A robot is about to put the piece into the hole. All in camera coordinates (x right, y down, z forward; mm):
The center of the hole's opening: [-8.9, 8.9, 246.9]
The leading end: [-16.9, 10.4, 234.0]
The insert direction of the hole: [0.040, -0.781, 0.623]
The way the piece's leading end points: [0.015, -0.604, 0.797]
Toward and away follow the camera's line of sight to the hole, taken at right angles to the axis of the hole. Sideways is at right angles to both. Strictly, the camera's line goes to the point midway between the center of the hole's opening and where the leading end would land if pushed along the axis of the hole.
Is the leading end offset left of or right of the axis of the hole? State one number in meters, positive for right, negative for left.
-0.0084

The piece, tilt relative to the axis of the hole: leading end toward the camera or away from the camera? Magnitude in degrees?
away, 14 deg

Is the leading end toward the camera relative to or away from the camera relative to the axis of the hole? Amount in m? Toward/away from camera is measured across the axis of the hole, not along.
toward, 0.0083 m

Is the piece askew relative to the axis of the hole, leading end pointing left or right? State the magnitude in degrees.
0 deg
